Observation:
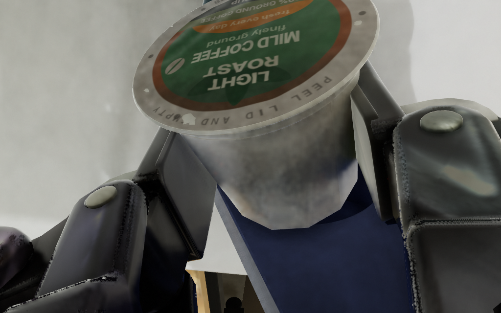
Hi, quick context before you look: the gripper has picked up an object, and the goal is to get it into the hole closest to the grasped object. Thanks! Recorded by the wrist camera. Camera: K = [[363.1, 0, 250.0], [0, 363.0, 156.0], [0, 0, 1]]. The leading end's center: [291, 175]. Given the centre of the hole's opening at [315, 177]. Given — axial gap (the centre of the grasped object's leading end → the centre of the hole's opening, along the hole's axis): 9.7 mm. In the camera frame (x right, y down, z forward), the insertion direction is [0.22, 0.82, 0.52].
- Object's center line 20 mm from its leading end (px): [275, 127]
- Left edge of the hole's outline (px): [251, 188]
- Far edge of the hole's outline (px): [308, 144]
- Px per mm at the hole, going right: 3.1
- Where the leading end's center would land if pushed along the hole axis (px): [296, 200]
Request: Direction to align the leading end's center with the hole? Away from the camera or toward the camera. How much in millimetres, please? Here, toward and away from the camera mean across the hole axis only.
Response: 9.8 mm away
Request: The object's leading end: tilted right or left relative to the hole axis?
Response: Right
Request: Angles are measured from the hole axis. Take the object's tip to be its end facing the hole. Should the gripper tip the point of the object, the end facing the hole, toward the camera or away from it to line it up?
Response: Toward the camera
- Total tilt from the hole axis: 16°
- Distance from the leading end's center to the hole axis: 12.0 mm
